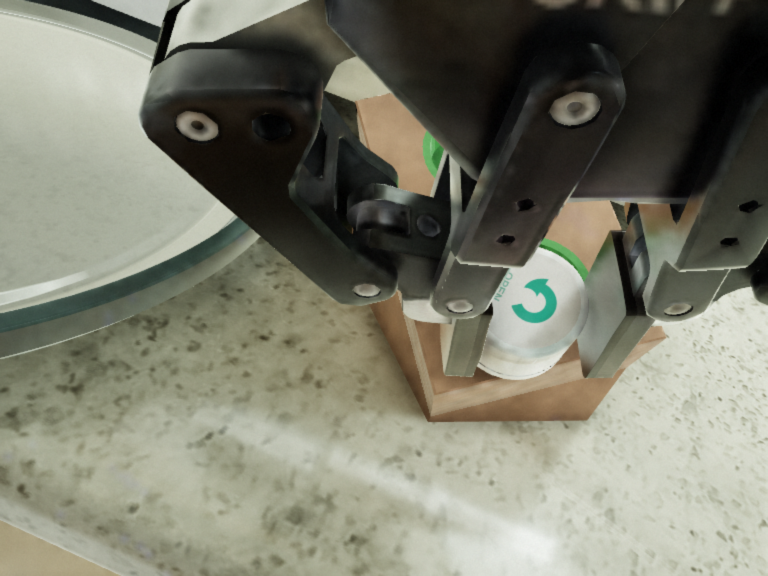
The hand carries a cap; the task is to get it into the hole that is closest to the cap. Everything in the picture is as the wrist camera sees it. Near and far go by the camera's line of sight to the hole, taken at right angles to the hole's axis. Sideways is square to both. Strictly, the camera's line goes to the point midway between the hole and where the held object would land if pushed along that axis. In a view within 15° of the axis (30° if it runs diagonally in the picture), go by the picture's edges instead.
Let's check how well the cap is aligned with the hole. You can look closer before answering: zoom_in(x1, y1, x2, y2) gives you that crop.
zoom_in(360, 110, 680, 430)
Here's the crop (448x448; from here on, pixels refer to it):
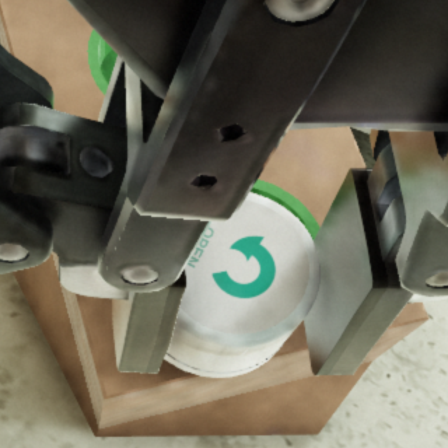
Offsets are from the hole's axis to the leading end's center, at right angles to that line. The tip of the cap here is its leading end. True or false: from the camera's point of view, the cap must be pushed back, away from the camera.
True
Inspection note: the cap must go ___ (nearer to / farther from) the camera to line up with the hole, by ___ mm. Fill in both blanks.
Farther from, 14.5 mm
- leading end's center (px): (212, 303)
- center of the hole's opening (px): (237, 253)
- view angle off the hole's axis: 23°
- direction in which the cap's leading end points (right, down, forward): [0.02, 0.36, 0.93]
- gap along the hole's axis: 6.2 mm
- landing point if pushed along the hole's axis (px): (208, 312)
